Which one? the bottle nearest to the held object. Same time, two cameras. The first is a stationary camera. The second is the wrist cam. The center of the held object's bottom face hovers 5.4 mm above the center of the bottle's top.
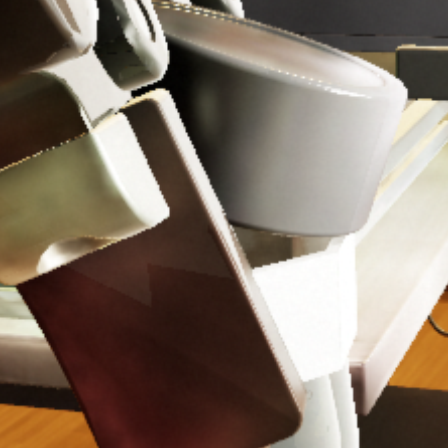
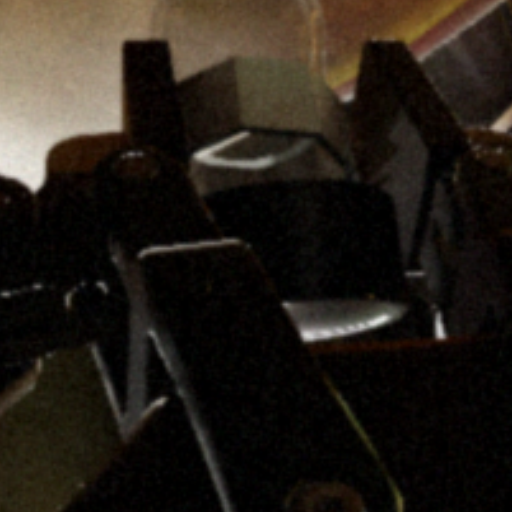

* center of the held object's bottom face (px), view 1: (218, 182)
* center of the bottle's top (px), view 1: (223, 234)
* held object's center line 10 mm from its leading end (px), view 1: (241, 101)
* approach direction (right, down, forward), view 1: [0.02, 0.96, 0.27]
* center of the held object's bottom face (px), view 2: (278, 213)
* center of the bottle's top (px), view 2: (258, 186)
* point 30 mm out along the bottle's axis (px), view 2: (275, 362)
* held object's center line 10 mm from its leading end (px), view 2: (284, 278)
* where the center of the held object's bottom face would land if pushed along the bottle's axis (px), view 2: (275, 184)
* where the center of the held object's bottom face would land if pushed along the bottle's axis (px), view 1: (221, 227)

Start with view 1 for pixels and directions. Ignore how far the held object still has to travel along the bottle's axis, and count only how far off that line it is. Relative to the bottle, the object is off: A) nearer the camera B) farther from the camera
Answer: B

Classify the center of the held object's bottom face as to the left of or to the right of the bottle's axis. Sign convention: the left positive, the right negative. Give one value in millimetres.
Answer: 0.2

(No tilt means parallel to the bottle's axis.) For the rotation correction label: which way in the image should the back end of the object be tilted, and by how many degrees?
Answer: Left, 18°

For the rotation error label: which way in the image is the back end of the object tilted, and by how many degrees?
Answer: Right, 18°
